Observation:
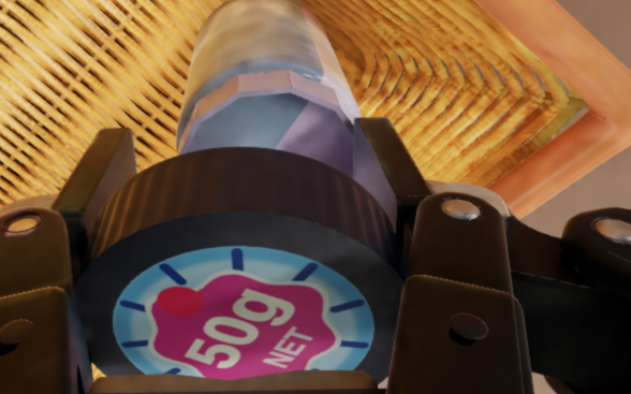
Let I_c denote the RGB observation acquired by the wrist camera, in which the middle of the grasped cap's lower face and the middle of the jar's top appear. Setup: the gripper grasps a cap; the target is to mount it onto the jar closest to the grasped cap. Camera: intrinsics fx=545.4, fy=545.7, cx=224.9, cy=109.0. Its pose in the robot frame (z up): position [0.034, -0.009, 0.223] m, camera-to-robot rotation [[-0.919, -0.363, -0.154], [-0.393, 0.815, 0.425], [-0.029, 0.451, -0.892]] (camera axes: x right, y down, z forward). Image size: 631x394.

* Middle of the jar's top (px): (272,174)
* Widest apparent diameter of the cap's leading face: 305 px
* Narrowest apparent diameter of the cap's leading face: 206 px
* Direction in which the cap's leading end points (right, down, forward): [0.04, -0.56, 0.82]
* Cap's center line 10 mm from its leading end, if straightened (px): (242,309)
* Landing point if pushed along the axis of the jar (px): (242,152)
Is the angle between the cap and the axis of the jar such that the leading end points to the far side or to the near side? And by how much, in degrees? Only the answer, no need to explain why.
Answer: Near side, 7°
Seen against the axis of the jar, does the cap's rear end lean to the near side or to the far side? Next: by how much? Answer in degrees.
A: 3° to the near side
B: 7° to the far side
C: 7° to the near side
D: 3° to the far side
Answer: B
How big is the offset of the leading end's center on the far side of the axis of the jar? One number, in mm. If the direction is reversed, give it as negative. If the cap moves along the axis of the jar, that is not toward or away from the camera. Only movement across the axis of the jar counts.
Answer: -6.5
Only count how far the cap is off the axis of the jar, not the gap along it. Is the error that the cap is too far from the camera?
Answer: No
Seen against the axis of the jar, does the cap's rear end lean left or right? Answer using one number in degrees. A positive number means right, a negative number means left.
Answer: -1
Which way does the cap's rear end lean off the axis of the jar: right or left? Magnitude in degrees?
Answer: Left, 1°
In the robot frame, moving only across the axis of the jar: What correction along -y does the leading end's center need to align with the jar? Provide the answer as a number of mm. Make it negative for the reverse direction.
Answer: -2.8
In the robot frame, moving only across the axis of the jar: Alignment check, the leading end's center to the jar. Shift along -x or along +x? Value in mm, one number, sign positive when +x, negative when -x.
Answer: -9.0
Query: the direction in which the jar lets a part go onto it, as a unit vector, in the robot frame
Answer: [0.00, 0.00, -1.00]
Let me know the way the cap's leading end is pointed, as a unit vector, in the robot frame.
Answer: [0.04, -0.12, -0.99]
